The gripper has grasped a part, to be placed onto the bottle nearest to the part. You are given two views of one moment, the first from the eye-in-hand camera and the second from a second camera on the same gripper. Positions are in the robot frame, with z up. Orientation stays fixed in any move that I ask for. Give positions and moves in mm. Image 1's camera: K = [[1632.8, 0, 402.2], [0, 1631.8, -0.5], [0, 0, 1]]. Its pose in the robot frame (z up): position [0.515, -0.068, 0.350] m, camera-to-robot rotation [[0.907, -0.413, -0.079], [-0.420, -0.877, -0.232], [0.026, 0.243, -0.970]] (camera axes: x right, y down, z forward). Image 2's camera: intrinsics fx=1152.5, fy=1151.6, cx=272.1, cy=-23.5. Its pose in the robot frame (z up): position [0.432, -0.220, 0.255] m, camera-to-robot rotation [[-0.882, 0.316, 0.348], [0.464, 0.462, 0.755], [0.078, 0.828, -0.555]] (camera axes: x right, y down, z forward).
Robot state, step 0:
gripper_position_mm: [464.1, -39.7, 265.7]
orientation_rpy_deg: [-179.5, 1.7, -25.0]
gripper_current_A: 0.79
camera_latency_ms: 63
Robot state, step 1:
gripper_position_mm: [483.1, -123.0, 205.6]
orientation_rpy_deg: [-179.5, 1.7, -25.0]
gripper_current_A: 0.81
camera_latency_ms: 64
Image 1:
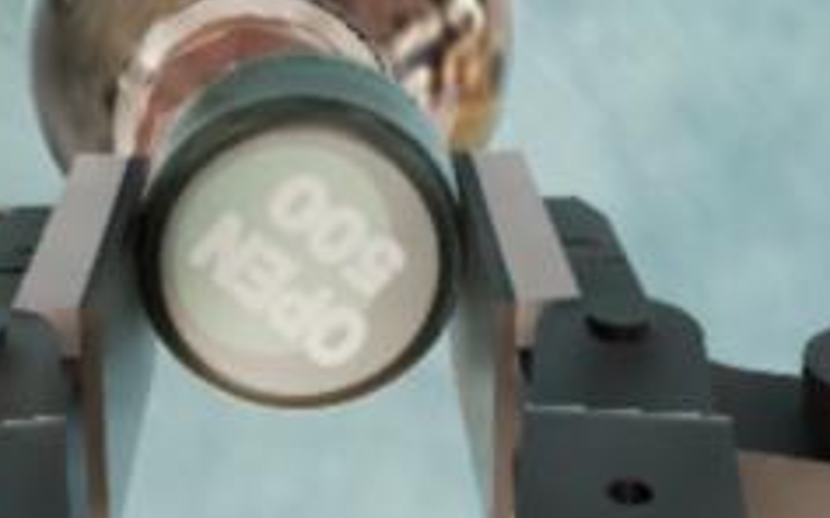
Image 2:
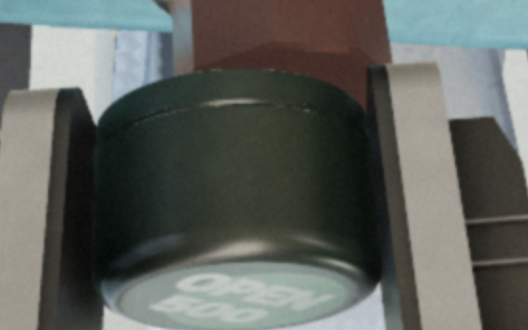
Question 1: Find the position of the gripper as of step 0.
[464.1, -39.7, 265.7]
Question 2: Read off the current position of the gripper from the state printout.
[483.1, -123.0, 205.6]
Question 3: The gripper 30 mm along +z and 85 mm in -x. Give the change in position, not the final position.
[-85.0, 0.0, 30.0]
